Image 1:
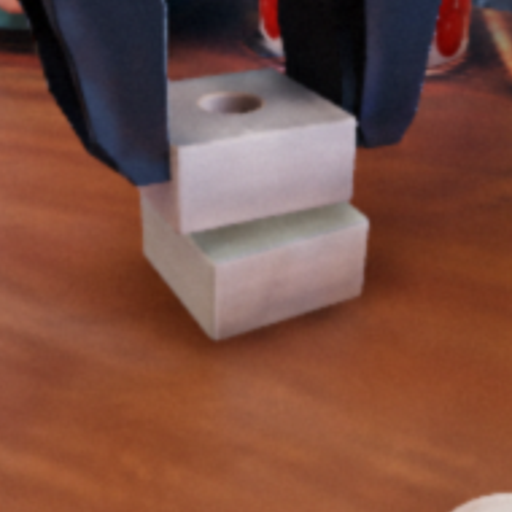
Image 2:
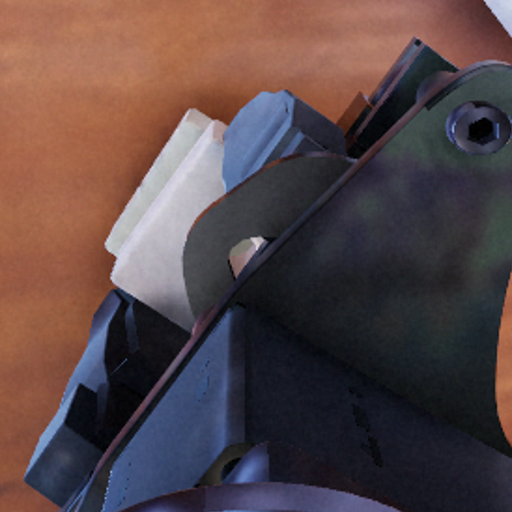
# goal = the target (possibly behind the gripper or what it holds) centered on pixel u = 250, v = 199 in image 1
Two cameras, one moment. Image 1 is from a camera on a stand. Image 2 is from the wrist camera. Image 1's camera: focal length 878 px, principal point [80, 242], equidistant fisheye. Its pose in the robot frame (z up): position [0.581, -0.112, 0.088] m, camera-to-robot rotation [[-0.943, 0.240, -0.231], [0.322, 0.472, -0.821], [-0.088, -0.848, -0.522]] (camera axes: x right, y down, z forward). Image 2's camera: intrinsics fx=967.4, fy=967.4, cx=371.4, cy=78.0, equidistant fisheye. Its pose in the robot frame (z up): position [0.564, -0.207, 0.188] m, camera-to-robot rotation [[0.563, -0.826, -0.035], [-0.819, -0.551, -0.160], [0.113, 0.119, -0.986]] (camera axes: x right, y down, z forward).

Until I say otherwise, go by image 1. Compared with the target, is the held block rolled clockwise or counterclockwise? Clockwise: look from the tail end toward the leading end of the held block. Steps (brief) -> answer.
Across its leading end, its midline runs from [144, 198] to [309, 168]
Matched to the target, that would run from [145, 200] to [307, 166]
So it's rolled about 2° clockwise
=> clockwise
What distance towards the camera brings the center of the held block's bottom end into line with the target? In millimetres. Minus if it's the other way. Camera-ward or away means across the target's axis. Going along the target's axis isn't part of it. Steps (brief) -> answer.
Image 1: leading end at [230, 182], target at [250, 199]
Image 2: leading end at [232, 231], target at [211, 228]
Let g be the gap along the axis, d the offset away from image 1's camera, and s the offset to the right in image 1
s ≈ -3.5 mm
In image 1 it looks 2.7 mm out along the axis: 0.87 g + 0.49 d + 0.01 s = 2.7
In image 2 it looks 3.8 mm across the axis (right is positive): 0.63 d - 0.77 s = 3.8
Solving: g = 2.2 mm, d = 1.8 mm
=> +1.8
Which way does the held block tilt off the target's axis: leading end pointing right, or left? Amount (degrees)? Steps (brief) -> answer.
Leading end at [230, 182]
10 mm back along its center line: [230, 128]
If it were straight, that would be at [229, 129]
The difference has a component of 0.6 px right
At about 6.03 px/mm, that's 0.6 / 6.03 = 0.1 mm
Its tail end leans asin(0.1 / 10) = 1° that way, so its leading end points left
=> 1° left
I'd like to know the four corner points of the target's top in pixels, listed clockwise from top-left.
[136, 181], [281, 147], [372, 219], [211, 264]
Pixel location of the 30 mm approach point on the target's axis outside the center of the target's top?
[250, 29]
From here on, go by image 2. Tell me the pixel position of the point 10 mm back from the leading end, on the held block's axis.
[231, 250]
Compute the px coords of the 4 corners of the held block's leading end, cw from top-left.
[215, 116], [348, 209], [248, 336], [117, 251]
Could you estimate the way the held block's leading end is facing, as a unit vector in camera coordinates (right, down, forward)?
[-0.13, -0.18, 0.98]
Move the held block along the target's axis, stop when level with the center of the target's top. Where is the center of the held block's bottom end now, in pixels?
[232, 227]
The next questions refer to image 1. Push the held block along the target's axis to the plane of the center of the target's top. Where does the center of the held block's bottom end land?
[230, 193]
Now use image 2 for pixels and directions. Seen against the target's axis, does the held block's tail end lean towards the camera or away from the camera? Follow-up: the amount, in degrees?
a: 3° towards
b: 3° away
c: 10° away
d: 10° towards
b
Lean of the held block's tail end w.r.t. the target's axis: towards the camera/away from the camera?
away
